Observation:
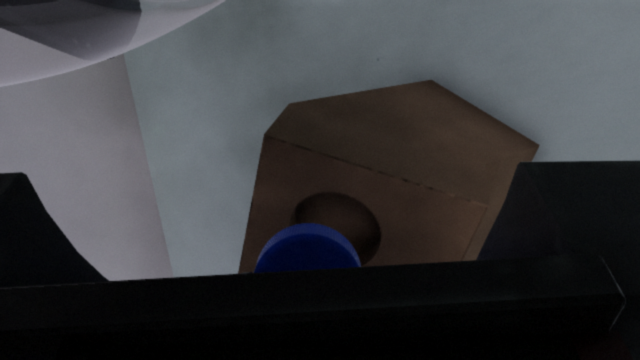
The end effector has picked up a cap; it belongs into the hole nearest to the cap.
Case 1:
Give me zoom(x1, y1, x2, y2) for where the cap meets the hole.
zoom(180, 90, 450, 360)
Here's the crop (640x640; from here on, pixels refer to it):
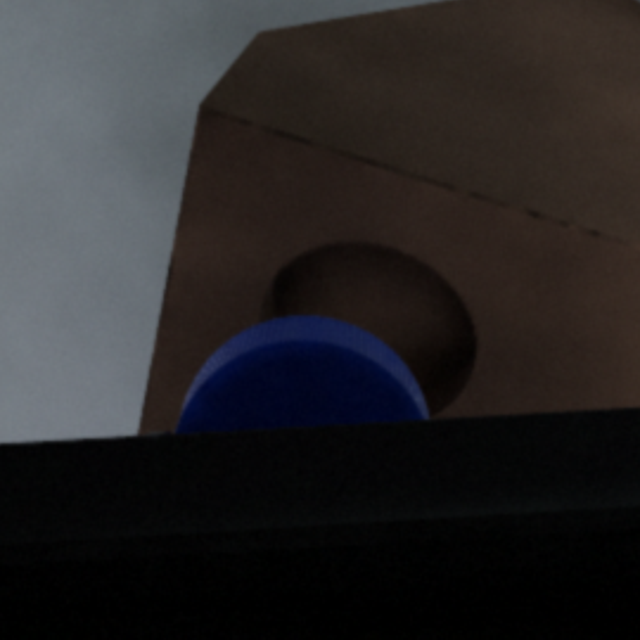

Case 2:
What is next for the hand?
Swing the cap's tail end 5° to the left and 24° away from the viewer, pivoting on its leading end. Shift the cap 2.7 mm to the right and 8.0 mm away from the viewer. Then push it straight in.
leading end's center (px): (305, 437)
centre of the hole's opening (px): (365, 338)
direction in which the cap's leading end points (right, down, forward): [0.01, -0.13, 0.99]
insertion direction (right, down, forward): [0.23, -0.47, 0.85]
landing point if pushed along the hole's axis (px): (364, 289)
